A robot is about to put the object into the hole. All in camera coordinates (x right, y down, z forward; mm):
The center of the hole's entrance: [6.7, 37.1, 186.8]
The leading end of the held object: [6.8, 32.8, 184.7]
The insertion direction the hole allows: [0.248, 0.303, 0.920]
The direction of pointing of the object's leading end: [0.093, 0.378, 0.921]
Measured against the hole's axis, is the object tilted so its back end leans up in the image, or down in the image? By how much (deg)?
up, 4 degrees
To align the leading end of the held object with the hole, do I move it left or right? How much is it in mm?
left, 0.9 mm
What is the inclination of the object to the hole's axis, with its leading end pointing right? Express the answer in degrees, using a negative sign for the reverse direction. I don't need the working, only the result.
-9
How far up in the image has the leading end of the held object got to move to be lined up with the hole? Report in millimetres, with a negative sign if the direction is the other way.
-3.4
